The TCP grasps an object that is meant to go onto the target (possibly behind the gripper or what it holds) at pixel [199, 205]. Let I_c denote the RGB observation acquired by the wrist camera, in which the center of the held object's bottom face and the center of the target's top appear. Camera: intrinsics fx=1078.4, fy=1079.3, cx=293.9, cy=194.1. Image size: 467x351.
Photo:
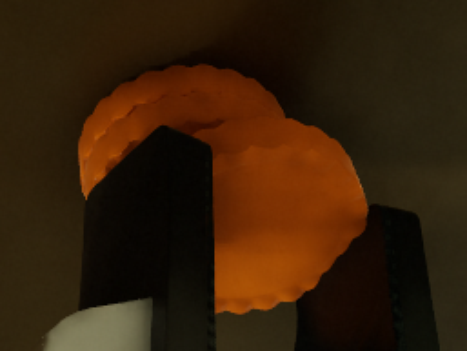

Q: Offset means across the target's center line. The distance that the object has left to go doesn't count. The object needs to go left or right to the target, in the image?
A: Left

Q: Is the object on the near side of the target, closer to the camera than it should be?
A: Yes

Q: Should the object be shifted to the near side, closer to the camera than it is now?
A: No

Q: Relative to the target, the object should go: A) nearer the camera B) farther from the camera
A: B

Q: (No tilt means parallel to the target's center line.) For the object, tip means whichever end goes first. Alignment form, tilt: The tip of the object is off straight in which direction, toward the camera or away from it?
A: The tip is off straight by 2° away from the camera.

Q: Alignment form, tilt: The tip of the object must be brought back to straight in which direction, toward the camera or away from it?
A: The tip must be brought back 2° toward the camera.

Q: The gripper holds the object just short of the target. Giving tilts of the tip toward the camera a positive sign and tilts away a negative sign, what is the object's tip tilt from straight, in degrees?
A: -2°

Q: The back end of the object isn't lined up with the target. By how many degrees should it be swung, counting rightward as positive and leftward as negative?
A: -2°
